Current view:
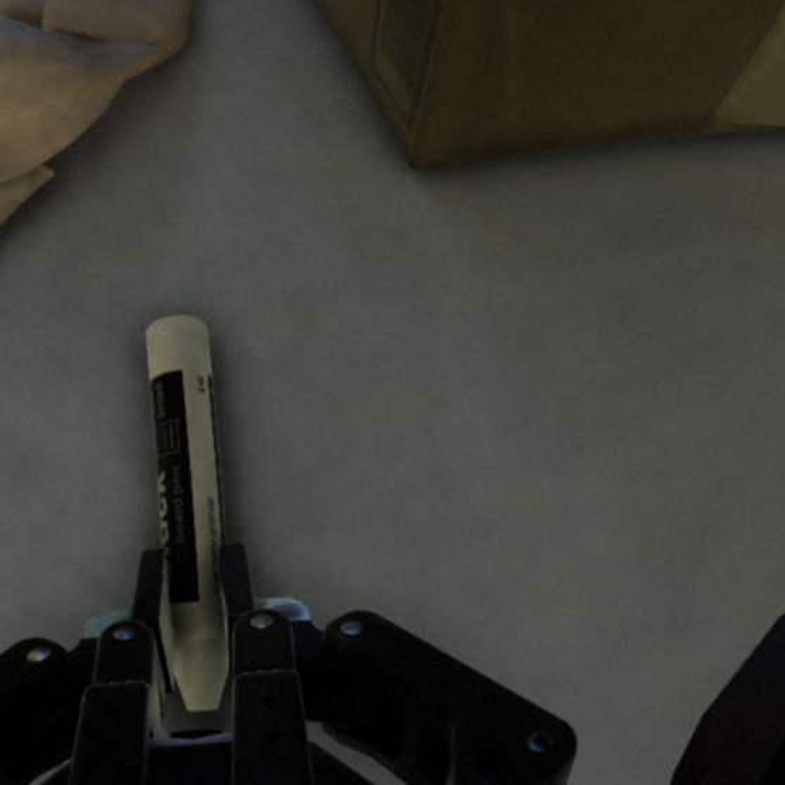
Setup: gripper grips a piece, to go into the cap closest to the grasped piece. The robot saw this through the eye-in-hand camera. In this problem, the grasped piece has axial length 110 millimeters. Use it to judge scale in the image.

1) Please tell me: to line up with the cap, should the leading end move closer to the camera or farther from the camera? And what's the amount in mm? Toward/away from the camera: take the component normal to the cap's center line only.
Unclear from this view: somewhere between 0.0 mm and 14.0 mm farther. I'd look again from closer, or from another side.
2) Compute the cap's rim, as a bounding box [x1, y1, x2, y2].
[169, 730, 223, 737]
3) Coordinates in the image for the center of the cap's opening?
(196, 734)
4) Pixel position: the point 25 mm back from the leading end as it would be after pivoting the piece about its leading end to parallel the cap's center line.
(198, 616)
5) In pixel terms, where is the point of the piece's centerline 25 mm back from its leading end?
(198, 616)
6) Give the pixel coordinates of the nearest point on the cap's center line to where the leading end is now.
(195, 709)
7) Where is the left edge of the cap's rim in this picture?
(169, 735)
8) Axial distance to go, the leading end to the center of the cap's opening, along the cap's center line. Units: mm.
6.8 mm
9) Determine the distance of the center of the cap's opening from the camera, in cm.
19.0 cm
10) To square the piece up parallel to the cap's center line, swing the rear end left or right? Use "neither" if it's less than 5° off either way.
neither
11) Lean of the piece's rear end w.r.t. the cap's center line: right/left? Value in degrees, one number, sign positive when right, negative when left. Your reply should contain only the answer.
0
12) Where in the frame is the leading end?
(202, 709)
